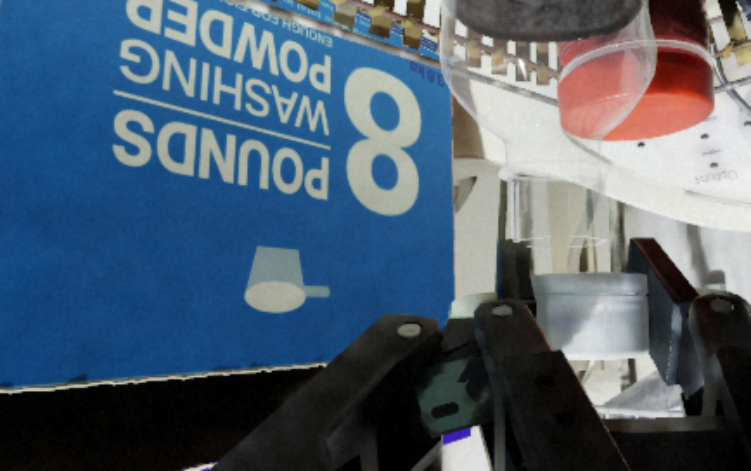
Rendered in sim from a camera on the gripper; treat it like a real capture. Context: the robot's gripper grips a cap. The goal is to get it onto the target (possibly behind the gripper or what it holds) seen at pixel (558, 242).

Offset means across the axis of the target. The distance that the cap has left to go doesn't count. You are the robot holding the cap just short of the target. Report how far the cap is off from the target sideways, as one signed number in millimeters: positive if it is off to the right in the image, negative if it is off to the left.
+6 mm
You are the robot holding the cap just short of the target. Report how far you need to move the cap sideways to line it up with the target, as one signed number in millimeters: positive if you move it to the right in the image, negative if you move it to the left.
-6 mm
